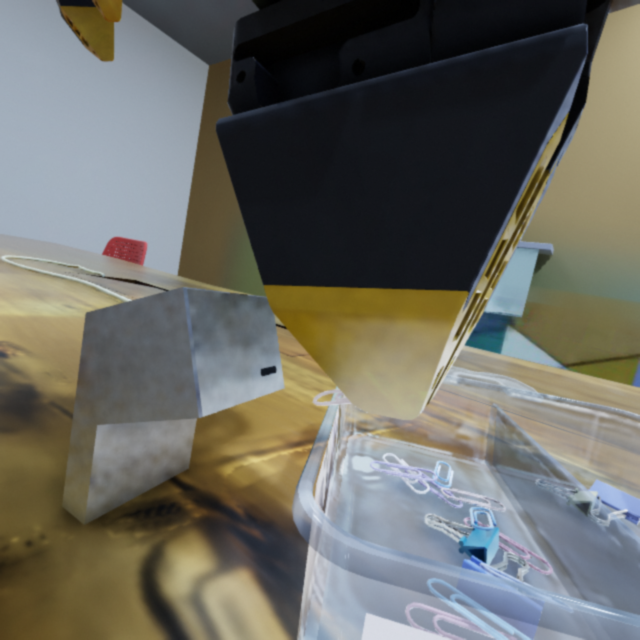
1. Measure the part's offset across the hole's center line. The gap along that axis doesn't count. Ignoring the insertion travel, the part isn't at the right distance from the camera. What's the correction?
Move it farther from the camera.

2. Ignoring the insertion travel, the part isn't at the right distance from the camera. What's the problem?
It's too close to the camera.

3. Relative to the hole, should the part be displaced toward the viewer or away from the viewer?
Away from the viewer

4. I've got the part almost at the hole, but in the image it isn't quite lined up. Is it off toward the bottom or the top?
bottom

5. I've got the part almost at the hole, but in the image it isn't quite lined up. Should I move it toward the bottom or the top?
top

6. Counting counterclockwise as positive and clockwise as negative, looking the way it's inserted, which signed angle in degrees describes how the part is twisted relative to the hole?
16°

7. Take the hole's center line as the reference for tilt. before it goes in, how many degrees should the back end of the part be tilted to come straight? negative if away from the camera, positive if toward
-5°

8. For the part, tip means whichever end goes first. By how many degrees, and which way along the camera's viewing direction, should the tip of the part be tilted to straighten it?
5° toward the camera

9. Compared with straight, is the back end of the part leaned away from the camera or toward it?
Toward the camera

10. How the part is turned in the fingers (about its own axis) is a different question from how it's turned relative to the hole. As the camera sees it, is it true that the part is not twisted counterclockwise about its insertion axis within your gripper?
No
